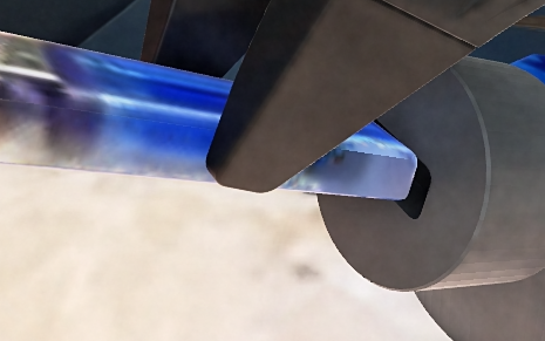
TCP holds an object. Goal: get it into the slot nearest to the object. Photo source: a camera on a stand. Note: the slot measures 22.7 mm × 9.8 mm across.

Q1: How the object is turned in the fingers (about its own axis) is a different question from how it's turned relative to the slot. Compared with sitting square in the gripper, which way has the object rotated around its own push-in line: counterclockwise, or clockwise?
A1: It has rotated counterclockwise, by 2 degrees.
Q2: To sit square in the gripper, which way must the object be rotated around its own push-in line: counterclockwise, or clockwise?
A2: It must be rotated clockwise, by 2 degrees.
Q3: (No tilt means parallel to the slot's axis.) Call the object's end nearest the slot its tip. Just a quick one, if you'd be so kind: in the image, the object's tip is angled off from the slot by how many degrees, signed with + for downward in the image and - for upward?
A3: +3°
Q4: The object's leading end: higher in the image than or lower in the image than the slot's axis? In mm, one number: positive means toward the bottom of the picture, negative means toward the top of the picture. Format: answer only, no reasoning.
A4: -2.0
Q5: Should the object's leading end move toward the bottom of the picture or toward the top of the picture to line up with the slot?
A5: Down
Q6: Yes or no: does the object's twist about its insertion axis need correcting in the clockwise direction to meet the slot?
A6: Yes
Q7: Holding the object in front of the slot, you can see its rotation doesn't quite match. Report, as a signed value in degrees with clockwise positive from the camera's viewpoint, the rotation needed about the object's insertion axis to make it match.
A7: +4 degrees
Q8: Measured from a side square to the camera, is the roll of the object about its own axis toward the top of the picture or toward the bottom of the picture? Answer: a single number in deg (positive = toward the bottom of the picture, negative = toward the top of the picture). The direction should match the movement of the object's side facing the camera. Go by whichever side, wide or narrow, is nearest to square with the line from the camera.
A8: 24
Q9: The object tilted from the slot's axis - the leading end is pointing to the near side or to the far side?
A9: Far side
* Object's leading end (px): [380, 151]
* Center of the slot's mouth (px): [388, 162]
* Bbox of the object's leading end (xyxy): [343, 109, 421, 198]
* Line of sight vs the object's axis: 41 deg
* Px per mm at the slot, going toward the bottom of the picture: 5.4
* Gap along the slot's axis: 2.1 mm
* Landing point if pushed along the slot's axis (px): [388, 152]
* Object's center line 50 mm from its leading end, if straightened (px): [137, 135]
